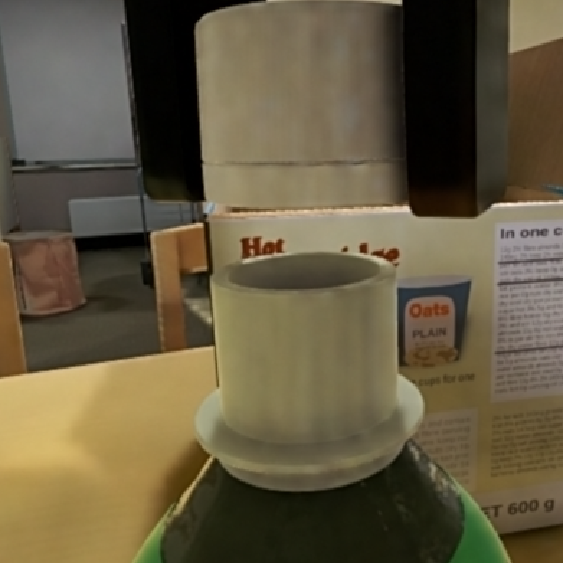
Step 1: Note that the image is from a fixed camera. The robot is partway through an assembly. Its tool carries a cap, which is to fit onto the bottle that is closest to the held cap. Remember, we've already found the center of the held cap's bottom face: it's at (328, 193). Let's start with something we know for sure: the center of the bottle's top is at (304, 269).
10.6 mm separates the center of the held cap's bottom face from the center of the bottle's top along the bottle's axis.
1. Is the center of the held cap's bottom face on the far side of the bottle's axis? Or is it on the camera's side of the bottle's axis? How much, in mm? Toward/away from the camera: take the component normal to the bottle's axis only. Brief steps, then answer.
Leading end at (328, 193), bottle at (304, 269)
Gap along the axis ≈ 10.6 mm
Pushed straight on, it lands at (331, 272)
Its miss has a component of 4.7 px towards the camera
Scale that way ≈ 1.69 px/mm
Offset = 4.7 / 1.69 = 2.8 mm
So: 2.8 mm to the camera's side
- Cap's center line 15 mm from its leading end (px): (323, 72)
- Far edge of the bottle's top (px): (305, 250)
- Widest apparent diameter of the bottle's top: 187 px
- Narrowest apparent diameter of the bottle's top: 42 px
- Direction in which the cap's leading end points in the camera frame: [0.02, 0.98, 0.22]
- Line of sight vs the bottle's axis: 77 degrees
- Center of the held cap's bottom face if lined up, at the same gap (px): (301, 192)
